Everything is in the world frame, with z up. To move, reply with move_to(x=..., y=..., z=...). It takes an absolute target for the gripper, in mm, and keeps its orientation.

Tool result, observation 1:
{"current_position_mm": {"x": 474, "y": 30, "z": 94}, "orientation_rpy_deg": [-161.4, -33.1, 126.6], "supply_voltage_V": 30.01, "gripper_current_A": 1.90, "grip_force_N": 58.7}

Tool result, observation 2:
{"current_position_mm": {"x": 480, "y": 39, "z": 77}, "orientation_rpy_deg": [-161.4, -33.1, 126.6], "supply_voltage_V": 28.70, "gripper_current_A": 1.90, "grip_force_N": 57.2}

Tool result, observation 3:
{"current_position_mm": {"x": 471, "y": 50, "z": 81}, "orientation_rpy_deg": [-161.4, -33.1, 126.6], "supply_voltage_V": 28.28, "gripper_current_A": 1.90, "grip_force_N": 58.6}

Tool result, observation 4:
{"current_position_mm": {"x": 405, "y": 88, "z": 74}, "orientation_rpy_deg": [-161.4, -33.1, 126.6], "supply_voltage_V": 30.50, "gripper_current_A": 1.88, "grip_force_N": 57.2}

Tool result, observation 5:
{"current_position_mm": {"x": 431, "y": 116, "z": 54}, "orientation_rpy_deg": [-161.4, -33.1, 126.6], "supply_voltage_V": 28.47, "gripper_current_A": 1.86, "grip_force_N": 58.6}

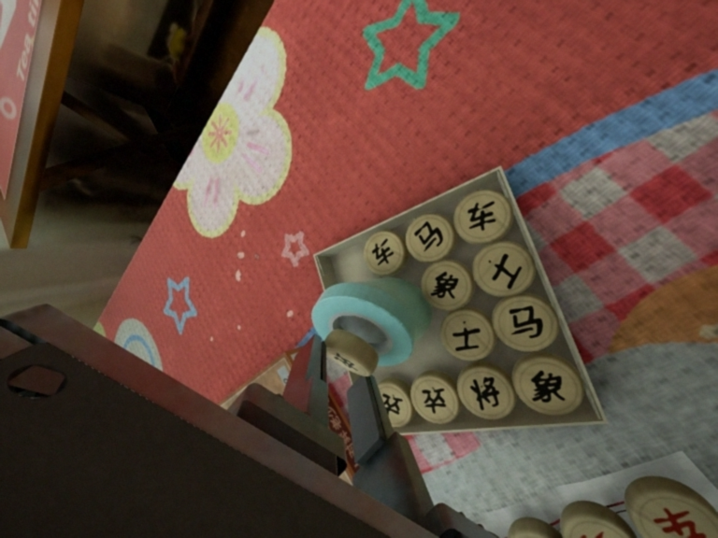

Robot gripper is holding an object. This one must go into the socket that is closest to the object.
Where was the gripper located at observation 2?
{"x": 480, "y": 39, "z": 77}
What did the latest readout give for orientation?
[-161.4, -33.1, 126.6]
